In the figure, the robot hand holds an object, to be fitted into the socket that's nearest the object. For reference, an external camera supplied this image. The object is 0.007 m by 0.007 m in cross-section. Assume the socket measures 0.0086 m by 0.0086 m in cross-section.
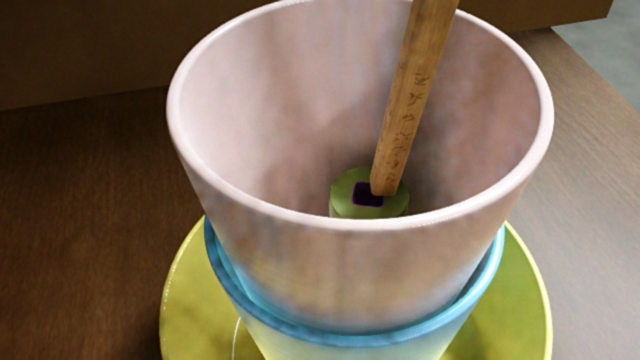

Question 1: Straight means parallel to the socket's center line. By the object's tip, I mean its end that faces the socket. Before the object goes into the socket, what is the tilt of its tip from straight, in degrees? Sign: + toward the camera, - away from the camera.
-9°

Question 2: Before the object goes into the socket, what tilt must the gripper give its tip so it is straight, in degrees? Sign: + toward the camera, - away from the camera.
+9°

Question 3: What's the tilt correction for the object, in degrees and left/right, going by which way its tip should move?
6° right

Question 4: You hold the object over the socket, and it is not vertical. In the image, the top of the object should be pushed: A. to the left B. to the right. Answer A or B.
A

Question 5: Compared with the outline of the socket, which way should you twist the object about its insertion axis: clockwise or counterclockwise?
Twist it clockwise.

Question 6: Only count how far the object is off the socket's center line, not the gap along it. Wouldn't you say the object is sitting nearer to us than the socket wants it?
No

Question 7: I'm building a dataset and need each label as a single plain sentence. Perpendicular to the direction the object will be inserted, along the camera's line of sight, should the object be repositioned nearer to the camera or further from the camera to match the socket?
It should be repositioned nearer to the camera.

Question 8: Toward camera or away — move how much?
2.1 mm toward the camera.

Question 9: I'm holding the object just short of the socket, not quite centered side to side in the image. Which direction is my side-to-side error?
Rightward.

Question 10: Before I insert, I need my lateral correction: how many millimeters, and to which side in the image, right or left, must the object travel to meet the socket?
3.6 mm, left
